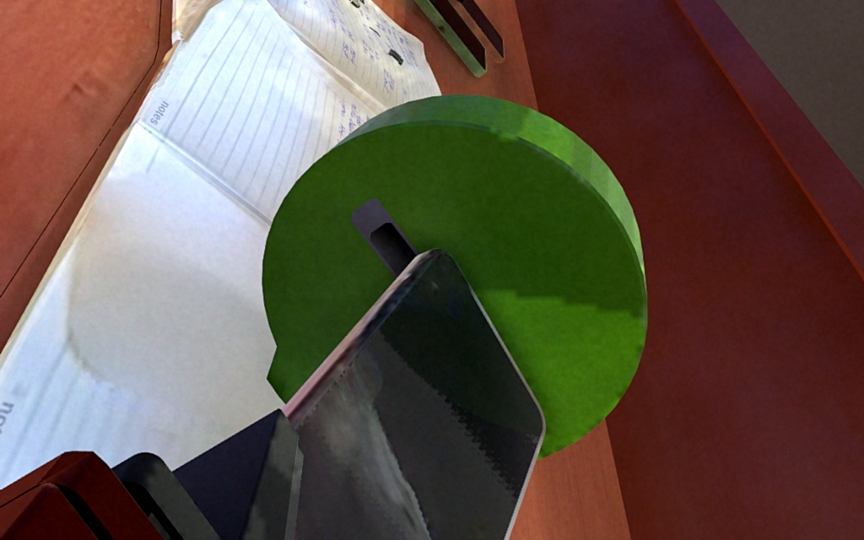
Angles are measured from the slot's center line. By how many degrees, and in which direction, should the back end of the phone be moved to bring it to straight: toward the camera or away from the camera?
3°, toward the camera
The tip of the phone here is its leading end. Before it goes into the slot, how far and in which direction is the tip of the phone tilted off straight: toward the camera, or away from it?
3° toward the camera
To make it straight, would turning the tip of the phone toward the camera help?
No
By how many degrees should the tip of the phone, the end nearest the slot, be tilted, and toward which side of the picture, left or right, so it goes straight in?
7° to the left
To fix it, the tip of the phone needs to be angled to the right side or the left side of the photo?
It needs to be angled to the left side.
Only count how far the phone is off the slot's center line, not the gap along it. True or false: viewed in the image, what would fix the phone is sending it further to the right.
False
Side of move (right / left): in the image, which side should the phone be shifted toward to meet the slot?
Left
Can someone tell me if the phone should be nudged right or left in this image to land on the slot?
It should be nudged left.
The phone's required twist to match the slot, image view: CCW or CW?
CCW
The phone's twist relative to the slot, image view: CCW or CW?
CW
